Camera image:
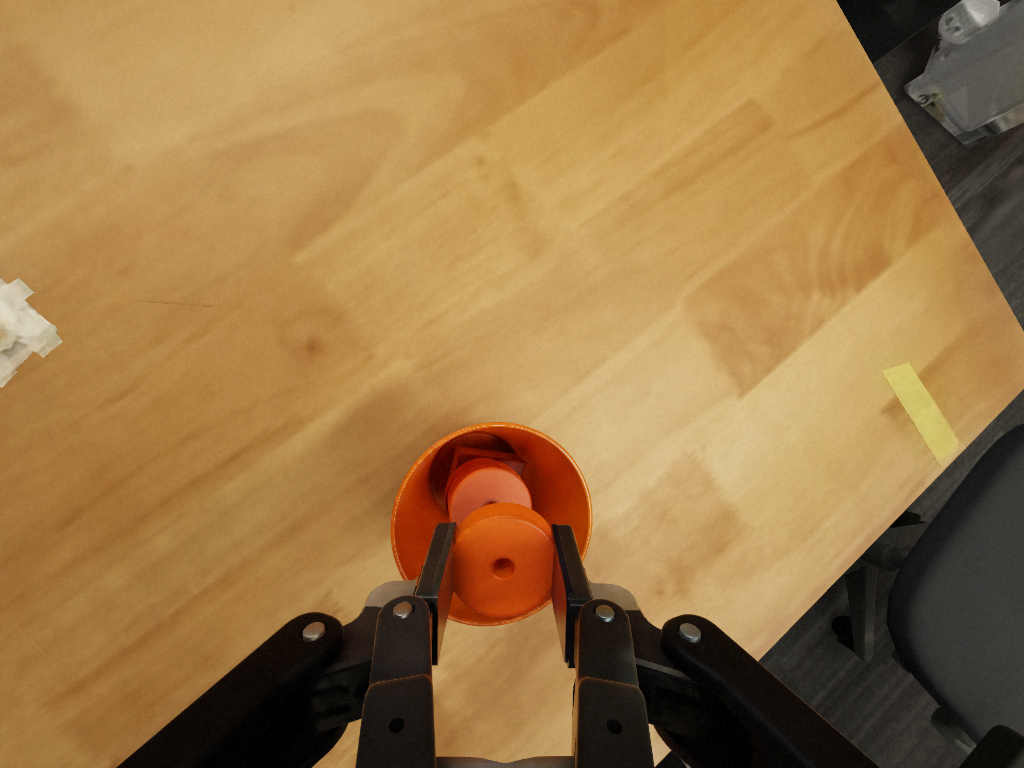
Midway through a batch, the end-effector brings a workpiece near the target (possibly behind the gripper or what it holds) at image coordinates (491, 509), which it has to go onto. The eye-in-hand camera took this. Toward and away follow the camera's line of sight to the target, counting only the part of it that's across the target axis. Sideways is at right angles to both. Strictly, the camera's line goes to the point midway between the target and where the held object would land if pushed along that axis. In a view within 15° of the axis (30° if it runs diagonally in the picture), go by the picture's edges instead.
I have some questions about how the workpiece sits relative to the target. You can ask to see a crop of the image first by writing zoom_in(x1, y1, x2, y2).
zoom_in(350, 440, 560, 650)
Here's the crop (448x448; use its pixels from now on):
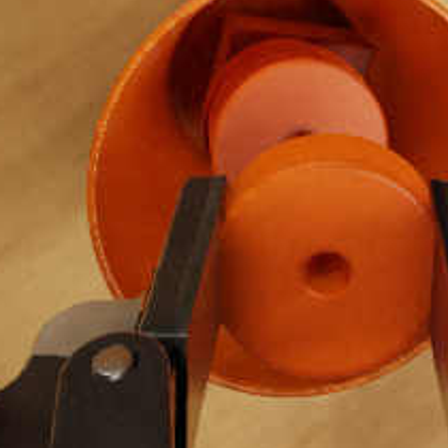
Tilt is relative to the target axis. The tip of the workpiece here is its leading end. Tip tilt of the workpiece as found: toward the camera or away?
As found, the tip is tilted 6° toward the camera.
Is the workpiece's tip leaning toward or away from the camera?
It's leaning toward the camera.
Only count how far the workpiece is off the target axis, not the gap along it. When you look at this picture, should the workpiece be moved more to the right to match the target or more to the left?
right
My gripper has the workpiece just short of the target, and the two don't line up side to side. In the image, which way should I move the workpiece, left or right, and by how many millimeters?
Right, 1.8 mm
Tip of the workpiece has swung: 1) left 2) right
2
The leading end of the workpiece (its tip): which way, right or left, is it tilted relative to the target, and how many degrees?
Right, 13°
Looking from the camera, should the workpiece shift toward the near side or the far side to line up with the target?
Near side
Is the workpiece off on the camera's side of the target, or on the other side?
the other side
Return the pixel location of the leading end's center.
(328, 236)
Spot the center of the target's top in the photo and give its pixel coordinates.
(302, 149)
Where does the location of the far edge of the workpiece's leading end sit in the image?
(370, 328)
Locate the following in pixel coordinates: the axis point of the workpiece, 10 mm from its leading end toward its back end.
(328, 274)
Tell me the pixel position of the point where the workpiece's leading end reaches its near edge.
(284, 139)
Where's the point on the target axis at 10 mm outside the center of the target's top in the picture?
(309, 165)
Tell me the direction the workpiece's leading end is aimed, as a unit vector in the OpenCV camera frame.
[-0.02, -0.18, 0.98]
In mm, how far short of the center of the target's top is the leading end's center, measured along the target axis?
34.4 mm
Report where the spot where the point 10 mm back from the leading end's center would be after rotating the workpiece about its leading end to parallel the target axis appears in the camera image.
(339, 262)
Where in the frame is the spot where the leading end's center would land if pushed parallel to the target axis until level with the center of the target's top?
(300, 167)
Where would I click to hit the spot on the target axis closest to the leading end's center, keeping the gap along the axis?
(330, 213)
